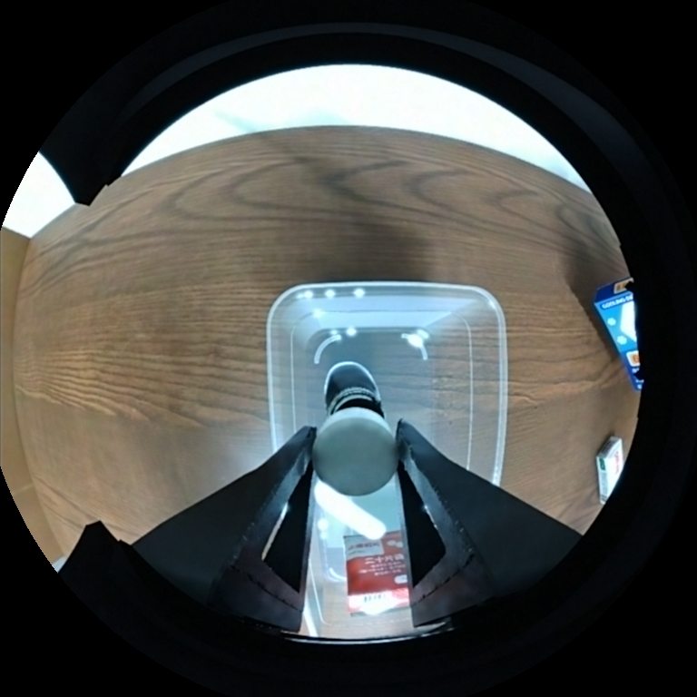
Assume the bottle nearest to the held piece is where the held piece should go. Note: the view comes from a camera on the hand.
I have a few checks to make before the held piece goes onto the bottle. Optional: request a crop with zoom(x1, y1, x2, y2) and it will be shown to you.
zoom(300, 350, 420, 470)
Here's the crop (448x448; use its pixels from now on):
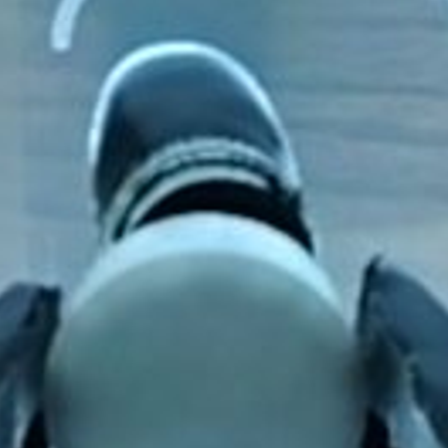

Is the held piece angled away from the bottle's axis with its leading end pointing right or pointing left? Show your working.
Leading end at (205, 354)
10 mm back along its center line: (205, 389)
If it were straight, that would be at (213, 390)
The difference has a component of 7.5 px left
At about 10.94 px/mm, that's 7.5 / 10.94 = 0.7 mm
Its back end leans asin(0.7 / 10) = 4° that way, so its leading end points right
So: Right

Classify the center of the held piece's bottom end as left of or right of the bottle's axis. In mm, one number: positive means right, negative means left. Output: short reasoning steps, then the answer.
Leading end at (205, 354), bottle at (219, 275)
Gap along the axis ≈ 20.6 mm
Pushed straight on, it lands at (192, 299)
Its miss has a component of 32.0 px left
Scale that way ≈ 8.18 px/mm
Offset = 32.0 / 8.18 = 3.9 mm
So: -3.9

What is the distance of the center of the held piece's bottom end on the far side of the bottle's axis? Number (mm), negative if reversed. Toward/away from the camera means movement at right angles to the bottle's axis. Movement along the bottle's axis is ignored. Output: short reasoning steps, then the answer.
Leading end at (205, 354), bottle at (219, 275)
Gap along the axis ≈ 20.6 mm
Pushed straight on, it lands at (192, 299)
Its miss has a component of 16.1 px away from the camera
Scale that way ≈ 7.74 px/mm
Offset = 16.1 / 7.74 = 2.1 mm
So: 2.1

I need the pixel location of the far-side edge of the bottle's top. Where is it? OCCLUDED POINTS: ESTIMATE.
(244, 363)

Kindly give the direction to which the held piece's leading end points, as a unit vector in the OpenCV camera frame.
[0.03, 0.05, 1.00]

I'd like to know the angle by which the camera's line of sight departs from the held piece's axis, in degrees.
19°

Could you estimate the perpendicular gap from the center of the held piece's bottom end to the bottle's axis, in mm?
4.4 mm
